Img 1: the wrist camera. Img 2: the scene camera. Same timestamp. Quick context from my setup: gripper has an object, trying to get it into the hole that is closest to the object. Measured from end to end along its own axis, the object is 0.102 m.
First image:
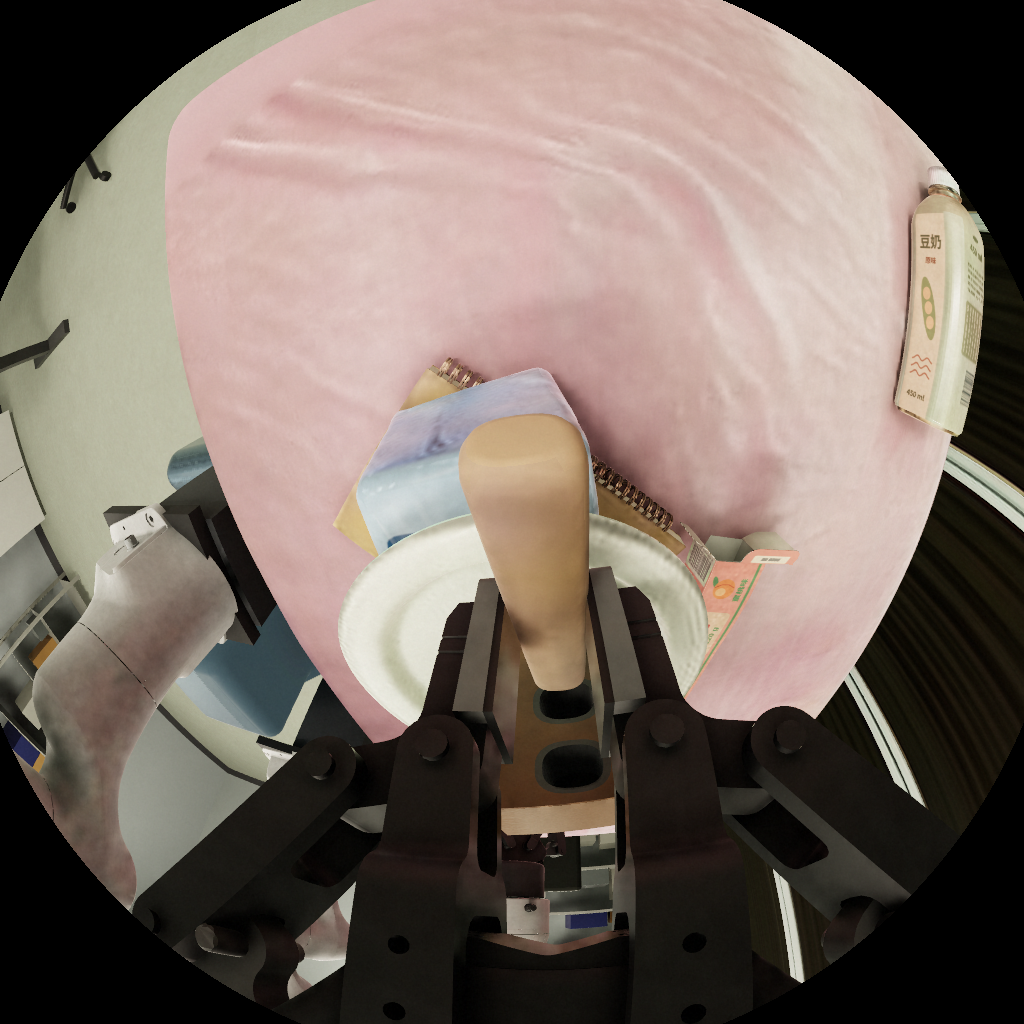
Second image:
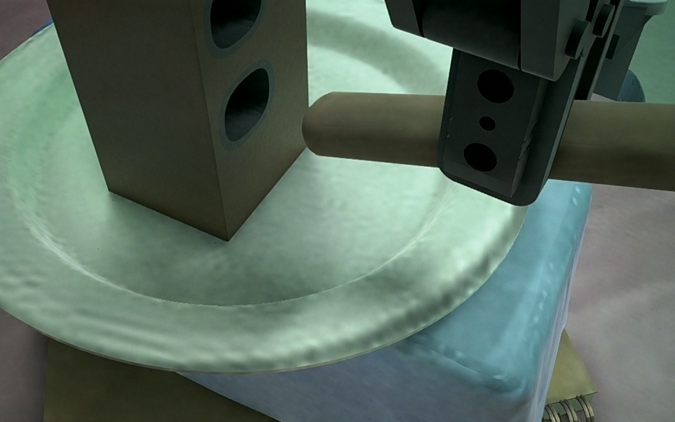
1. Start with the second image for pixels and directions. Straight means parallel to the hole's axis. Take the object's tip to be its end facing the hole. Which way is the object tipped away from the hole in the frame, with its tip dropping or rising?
dropping
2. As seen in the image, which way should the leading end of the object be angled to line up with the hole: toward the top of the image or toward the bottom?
top
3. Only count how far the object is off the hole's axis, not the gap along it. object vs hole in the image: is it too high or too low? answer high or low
high
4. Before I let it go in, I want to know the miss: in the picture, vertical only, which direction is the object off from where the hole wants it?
Up
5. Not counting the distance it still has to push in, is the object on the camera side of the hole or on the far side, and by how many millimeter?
On the camera side, 1.3 mm.
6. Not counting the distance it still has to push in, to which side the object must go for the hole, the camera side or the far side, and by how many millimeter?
To the far side, 1.3 mm.
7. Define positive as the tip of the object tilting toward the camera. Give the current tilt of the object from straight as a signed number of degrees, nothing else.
-16
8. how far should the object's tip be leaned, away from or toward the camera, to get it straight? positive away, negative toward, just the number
-16°
